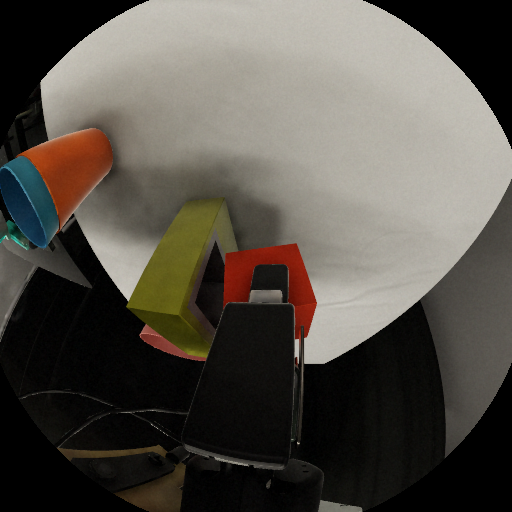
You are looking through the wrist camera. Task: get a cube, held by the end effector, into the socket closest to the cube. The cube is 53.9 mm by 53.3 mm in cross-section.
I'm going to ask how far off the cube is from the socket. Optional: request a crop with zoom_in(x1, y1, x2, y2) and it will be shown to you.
zoom_in(150, 260, 330, 440)
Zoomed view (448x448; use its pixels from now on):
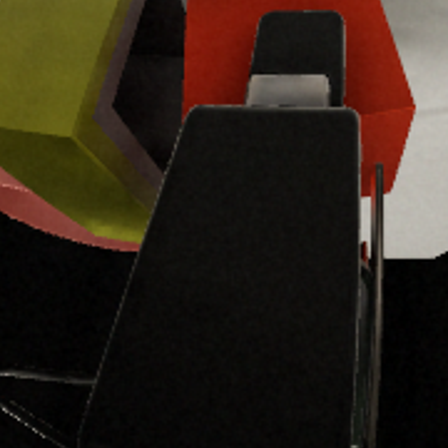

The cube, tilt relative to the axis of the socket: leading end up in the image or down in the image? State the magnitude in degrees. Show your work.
Leading end at (205, 105)
50 mm back along its center line: (368, 83)
If it were straight, that would be at (372, 106)
The difference has a component of 23.9 px up in the image
At about 3.33 px/mm, that's 23.9 / 3.33 = 7.2 mm
Its back end leans asin(7.2 / 50) = 8° that way, so its leading end points down in the image
Answer: down, 8°

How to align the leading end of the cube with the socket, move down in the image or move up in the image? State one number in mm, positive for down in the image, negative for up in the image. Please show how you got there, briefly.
Leading end at (205, 105), socket at (167, 75)
Gap along the axis ≈ 11.6 mm
Pushed straight in, it lands at (169, 104)
Its miss has a component of 28.2 px down in the image
Scale that way ≈ 3.21 px/mm
Offset = 28.2 / 3.21 = 8.8 mm
Answer: -8.8

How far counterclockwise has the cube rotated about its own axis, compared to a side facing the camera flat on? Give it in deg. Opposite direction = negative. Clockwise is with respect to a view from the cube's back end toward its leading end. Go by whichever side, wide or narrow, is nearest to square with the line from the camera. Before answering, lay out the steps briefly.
Across its leading end, its midline runs from (205, 39) to (206, 185)
Square to the camera, that would run from (195, 20) to (216, 190)
So it's rolled about 33° clockwise
Answer: -33

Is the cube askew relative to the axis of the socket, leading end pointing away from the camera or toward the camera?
toward

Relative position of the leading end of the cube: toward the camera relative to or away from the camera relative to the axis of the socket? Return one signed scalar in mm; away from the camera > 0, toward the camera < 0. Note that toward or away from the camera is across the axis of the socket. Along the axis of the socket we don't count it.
2.4
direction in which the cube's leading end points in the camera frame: [-0.99, 0.14, 0.02]
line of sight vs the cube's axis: 80°
